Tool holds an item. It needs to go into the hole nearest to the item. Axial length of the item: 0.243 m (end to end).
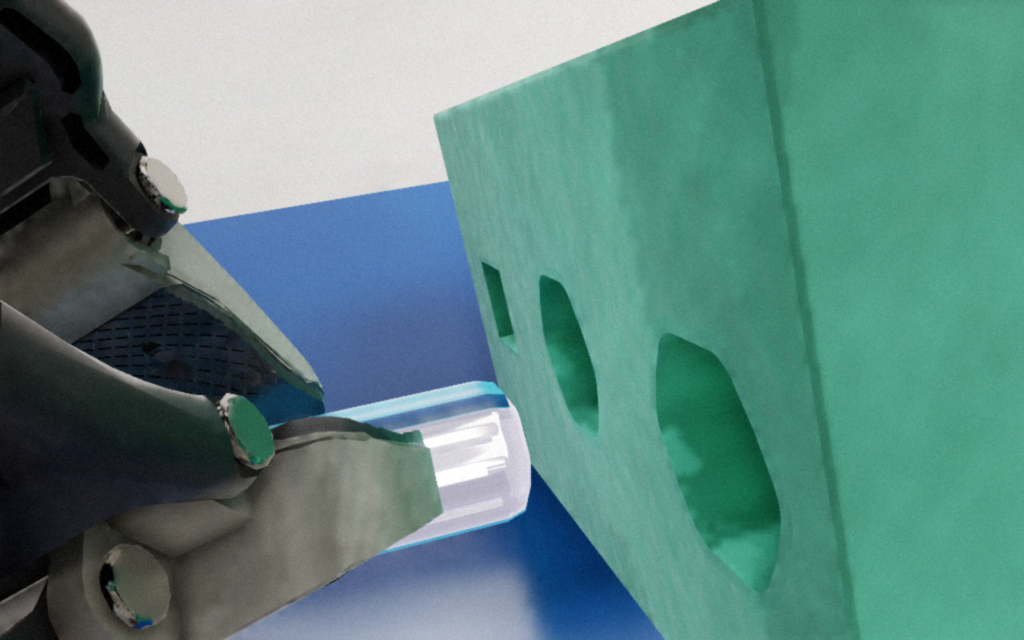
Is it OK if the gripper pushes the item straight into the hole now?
Not yet. Tilt the item's tail end 4° toward the bottom of the picture and 2° further from the camera, pivoting on its leading end. Move the item 11.6 mm toward the top of the picture. Then push it straight in.
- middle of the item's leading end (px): [519, 443]
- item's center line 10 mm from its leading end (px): [460, 457]
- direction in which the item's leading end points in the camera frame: [0.96, -0.20, 0.21]
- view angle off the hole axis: 77°
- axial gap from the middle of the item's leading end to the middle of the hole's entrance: 12.2 mm
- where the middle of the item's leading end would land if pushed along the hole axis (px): [589, 421]
